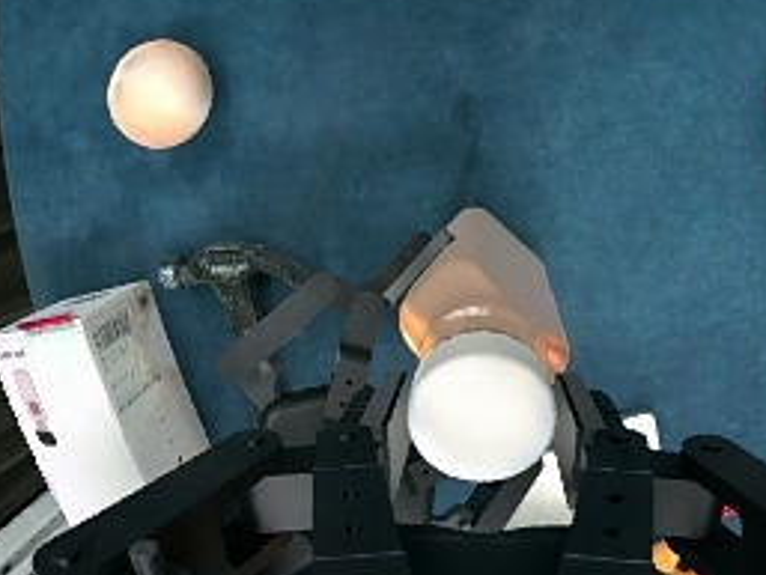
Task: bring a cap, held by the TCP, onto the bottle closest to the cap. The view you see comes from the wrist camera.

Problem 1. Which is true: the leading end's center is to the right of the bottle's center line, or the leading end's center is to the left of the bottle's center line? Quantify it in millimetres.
Right, 0.3 mm
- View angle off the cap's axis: 29°
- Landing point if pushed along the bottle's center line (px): [483, 380]
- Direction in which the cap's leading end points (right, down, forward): [0.04, -0.23, 0.97]
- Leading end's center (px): [482, 395]
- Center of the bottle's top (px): [482, 379]
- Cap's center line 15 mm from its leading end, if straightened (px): [480, 421]
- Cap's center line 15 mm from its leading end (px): [481, 423]
